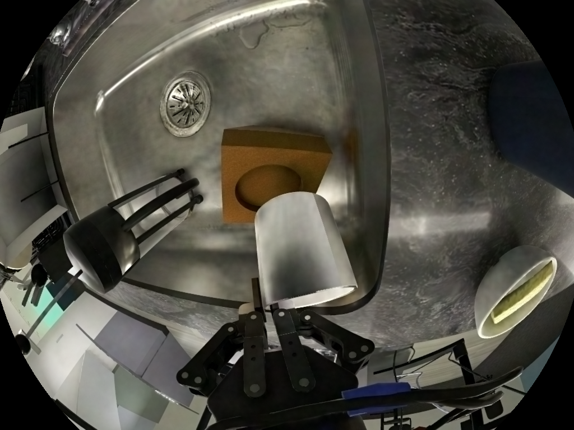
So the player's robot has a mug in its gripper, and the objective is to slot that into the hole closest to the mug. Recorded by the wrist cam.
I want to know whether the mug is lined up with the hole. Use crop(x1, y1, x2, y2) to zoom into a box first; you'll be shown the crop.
crop(190, 130, 410, 350)
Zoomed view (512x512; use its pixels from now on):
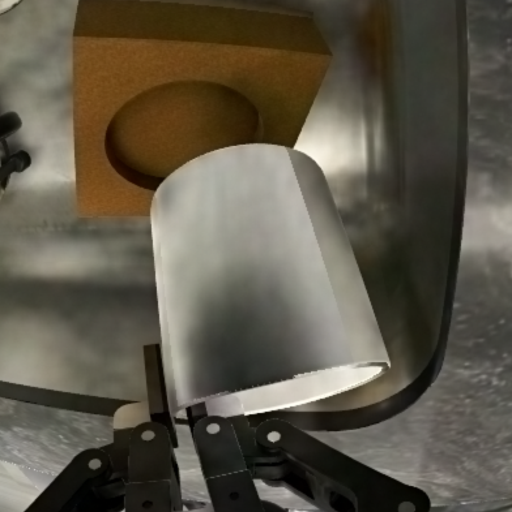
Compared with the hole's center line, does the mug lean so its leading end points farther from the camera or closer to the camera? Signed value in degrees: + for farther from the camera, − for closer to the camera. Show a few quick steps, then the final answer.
If it were straight, the mug would be seen about 53° from end-on
It's seen about 58° from end-on
Its tail end leans 58 - 53 = 5° farther from the camera, so its leading end points closer to the camera
=> -5
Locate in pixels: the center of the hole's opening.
(184, 143)
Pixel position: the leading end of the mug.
(237, 195)
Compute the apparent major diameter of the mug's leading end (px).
169
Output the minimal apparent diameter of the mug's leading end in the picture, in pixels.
89
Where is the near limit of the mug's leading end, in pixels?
(232, 143)
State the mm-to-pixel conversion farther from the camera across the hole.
1.4
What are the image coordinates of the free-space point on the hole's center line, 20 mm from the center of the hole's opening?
(189, 173)
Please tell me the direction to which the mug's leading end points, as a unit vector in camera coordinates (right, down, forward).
[-0.17, -0.83, 0.52]
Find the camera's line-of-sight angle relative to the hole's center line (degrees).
46
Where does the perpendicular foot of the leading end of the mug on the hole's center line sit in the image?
(193, 204)
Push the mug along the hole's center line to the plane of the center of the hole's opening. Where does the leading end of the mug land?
(224, 134)
